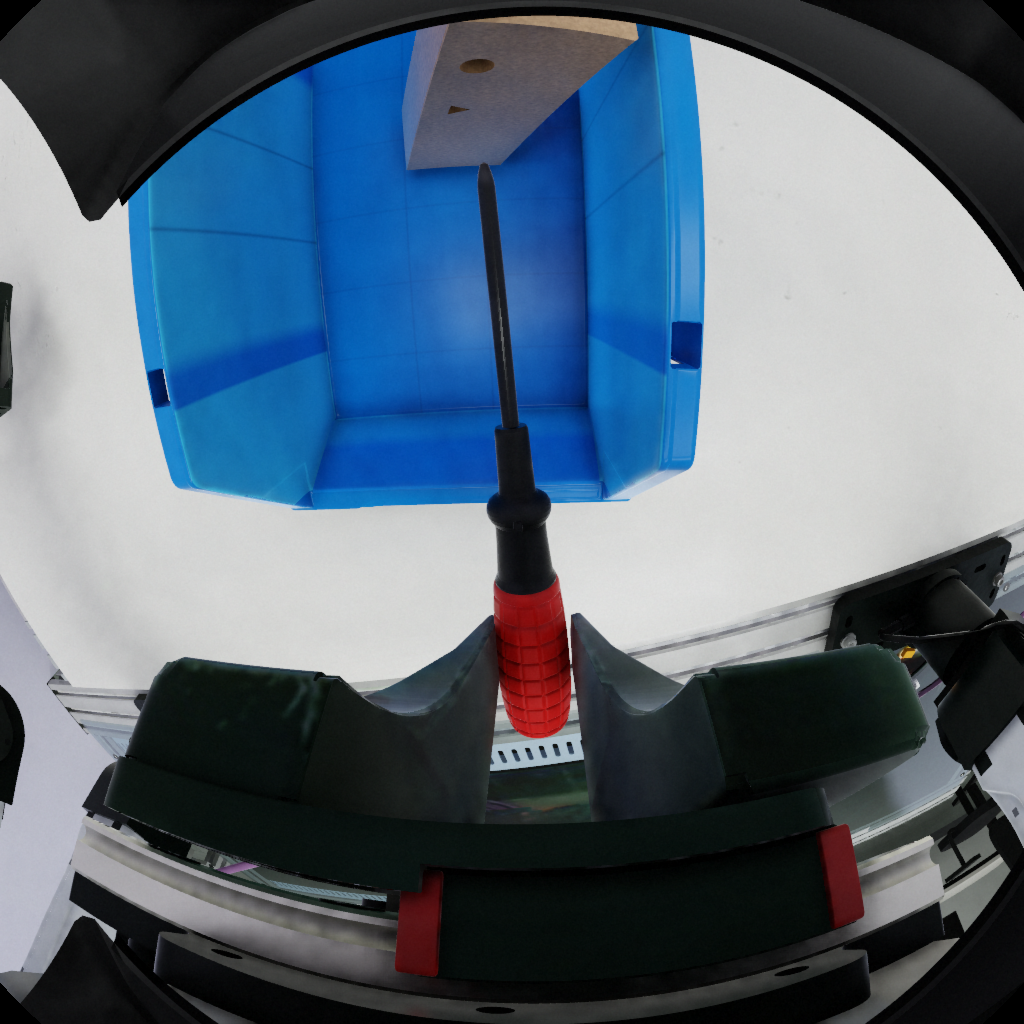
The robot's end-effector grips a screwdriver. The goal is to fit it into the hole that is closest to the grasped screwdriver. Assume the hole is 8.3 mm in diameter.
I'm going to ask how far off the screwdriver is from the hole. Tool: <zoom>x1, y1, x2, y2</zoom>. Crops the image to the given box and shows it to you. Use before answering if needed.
<zoom>310, 0, 590, 280</zoom>
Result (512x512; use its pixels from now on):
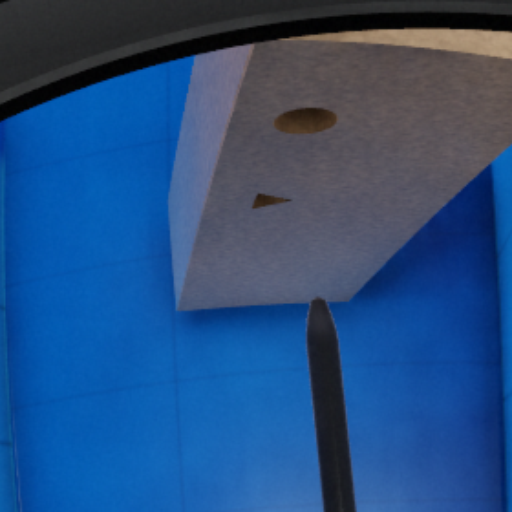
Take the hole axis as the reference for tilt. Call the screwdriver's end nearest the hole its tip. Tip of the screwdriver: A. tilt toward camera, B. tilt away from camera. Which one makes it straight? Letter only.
A
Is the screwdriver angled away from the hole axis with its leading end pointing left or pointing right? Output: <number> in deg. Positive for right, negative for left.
-0.7
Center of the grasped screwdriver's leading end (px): (317, 298)
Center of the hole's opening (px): (305, 121)
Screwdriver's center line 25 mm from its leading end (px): (336, 479)
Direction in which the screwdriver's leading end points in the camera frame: [-0.10, -0.92, -0.38]
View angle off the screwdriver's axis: 70.7°
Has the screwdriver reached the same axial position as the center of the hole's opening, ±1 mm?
No
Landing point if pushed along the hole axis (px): (301, 121)
